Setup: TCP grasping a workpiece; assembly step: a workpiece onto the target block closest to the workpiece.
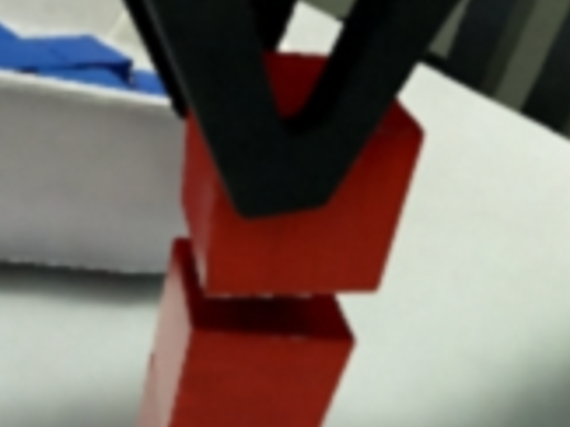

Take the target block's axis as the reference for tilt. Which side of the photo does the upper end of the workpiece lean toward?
The left.
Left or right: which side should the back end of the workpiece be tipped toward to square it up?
Right
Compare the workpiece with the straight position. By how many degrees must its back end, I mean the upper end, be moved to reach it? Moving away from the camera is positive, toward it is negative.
+4°
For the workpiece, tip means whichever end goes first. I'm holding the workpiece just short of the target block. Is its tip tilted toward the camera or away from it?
Away from the camera.
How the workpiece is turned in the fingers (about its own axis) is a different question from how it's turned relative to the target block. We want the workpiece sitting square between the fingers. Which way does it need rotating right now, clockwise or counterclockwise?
It needs rotating counterclockwise, by 8°.
